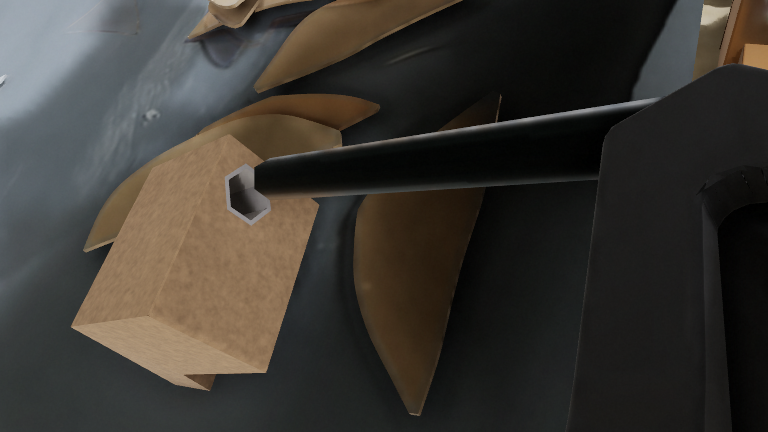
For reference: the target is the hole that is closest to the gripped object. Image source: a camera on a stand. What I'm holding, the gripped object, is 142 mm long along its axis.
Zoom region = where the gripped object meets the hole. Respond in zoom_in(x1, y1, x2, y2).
zoom_in(160, 30, 410, 280)
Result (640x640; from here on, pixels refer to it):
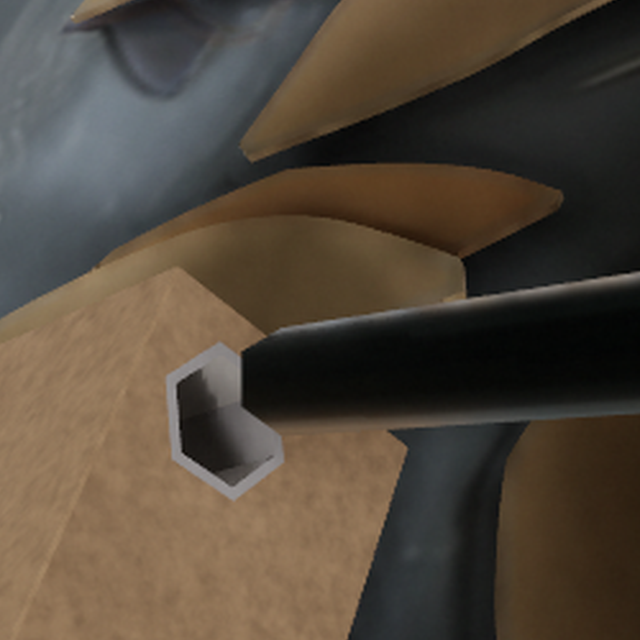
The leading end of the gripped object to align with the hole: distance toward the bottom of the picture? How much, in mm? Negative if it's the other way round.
+1.7
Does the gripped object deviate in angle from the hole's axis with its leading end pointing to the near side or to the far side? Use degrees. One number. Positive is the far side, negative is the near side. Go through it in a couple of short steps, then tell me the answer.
Leading end at (277, 382)
30 mm back along its center line: (522, 355)
If it were straight, that would be at (551, 289)
The difference has a component of 41.4 px to the near side
At about 8.65 px/mm, that's 41.4 / 8.65 = 4.8 mm
Its tail end leans asin(4.8 / 30) = 9° that way, so its leading end points to the far side
Final answer: +9
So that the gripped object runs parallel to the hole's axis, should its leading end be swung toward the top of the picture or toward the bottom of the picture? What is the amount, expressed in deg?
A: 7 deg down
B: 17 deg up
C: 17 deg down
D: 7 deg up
A
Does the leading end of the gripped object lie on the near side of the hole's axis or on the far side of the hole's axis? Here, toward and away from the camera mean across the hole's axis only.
near side
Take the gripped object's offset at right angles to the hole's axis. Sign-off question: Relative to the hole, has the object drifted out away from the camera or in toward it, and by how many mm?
In toward the camera, 4.5 mm
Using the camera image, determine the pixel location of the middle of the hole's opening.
(226, 420)
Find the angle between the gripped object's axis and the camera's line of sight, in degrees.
34 deg
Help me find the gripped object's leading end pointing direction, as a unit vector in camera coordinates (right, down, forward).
[-0.71, 0.02, 0.71]
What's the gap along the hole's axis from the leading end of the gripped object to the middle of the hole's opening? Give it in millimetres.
13.0 mm
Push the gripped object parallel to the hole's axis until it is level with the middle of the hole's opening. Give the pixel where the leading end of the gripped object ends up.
(182, 414)
